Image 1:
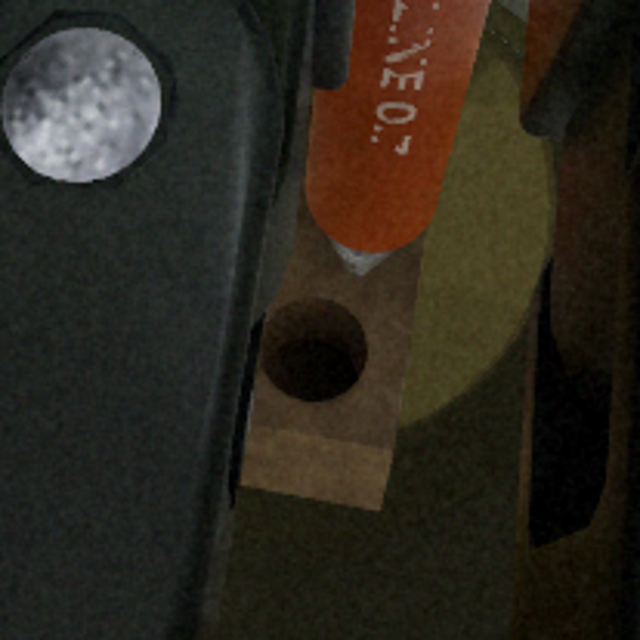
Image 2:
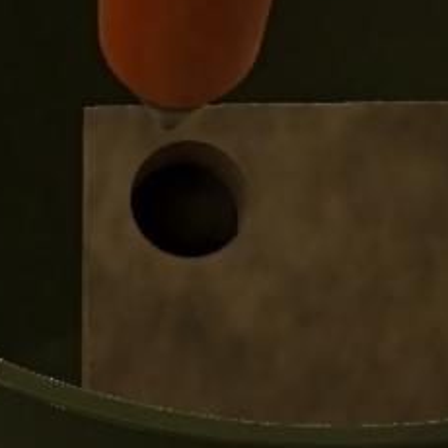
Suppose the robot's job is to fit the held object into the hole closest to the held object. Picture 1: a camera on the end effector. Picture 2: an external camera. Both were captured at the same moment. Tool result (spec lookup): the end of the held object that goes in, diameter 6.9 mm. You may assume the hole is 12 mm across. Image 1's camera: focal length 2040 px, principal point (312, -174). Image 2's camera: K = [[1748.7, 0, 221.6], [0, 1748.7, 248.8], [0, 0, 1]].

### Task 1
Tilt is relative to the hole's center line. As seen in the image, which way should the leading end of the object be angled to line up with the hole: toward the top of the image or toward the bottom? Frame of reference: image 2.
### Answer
top

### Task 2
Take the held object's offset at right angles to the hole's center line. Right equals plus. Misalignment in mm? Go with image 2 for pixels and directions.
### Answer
-3.5 mm

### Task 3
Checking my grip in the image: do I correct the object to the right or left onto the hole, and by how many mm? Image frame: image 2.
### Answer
Right, 3.5 mm

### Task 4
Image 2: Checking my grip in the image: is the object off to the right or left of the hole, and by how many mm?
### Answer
Left, 3.5 mm

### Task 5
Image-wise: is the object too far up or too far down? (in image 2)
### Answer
Too far up

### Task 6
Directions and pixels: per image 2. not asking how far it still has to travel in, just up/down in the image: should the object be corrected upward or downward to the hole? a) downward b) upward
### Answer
a
